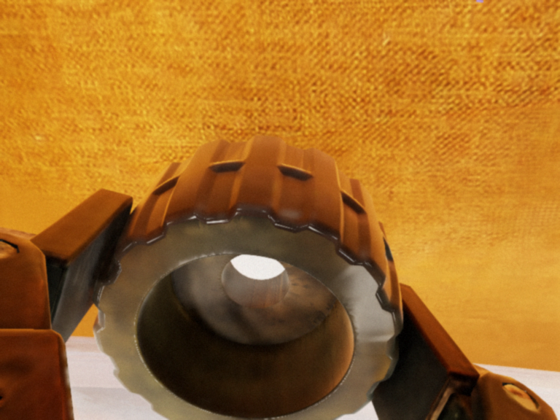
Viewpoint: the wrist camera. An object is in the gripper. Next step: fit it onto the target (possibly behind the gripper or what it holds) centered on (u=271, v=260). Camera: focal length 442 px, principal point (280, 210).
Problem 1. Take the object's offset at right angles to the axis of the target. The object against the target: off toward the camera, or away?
toward the camera
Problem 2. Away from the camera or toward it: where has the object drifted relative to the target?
Toward it
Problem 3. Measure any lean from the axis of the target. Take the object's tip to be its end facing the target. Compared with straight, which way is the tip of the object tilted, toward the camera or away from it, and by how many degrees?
Away from the camera, 5°
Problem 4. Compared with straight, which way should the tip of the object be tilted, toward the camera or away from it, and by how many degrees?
Toward the camera, 5°
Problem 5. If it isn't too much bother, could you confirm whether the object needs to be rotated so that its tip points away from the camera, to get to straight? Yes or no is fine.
No
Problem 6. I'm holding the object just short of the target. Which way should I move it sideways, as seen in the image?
Right.
